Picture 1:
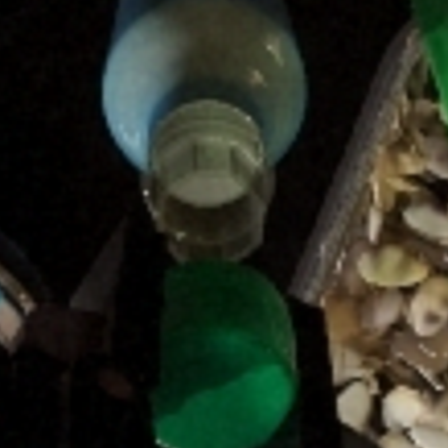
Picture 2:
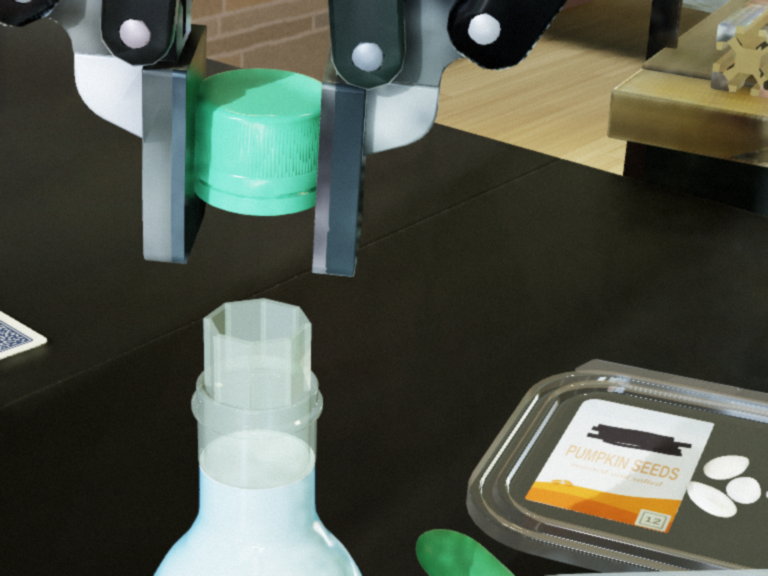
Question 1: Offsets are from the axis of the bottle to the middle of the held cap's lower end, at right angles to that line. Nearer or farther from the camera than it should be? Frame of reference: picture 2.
nearer
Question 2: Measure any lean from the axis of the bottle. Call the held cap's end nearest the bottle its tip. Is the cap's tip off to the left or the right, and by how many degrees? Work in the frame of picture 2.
The left, 1.5°
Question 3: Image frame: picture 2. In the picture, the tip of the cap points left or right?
left
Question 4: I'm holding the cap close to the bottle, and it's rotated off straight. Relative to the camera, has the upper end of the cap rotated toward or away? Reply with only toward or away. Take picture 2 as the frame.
toward
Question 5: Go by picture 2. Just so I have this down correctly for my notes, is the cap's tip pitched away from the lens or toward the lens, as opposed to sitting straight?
Away
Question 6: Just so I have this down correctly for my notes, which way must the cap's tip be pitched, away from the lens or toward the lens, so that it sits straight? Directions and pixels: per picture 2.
Toward
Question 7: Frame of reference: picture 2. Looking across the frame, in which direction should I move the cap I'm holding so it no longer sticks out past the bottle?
To the left.
